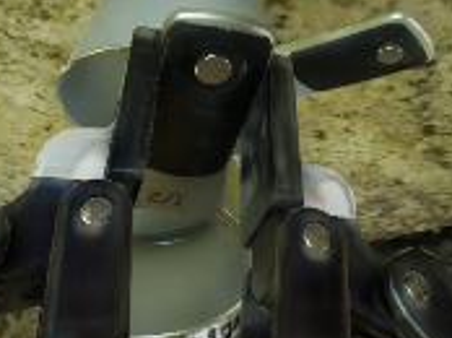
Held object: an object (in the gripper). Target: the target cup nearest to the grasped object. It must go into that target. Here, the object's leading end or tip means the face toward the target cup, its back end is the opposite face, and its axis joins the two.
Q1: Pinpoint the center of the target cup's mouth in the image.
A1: (165, 113)
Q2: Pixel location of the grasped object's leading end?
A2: (149, 184)
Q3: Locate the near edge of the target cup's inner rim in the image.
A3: (179, 51)
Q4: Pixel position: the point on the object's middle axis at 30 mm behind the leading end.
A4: (140, 267)
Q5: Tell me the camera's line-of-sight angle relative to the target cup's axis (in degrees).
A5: 60.6°
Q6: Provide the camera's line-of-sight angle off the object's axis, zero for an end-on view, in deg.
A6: 52.9°
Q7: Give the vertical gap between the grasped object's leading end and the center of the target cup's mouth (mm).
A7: 28.1 mm
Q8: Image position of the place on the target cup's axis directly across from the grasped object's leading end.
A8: (149, 183)
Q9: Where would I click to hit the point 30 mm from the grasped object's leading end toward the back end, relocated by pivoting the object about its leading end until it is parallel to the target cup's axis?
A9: (128, 277)
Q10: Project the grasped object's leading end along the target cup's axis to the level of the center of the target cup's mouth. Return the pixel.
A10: (165, 114)
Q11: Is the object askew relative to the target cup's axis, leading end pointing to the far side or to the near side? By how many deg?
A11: Far side, 14.5°
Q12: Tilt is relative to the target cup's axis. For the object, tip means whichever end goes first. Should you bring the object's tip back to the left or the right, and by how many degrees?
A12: The right, 5.8°
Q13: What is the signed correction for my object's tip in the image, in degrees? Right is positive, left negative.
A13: 5.8°
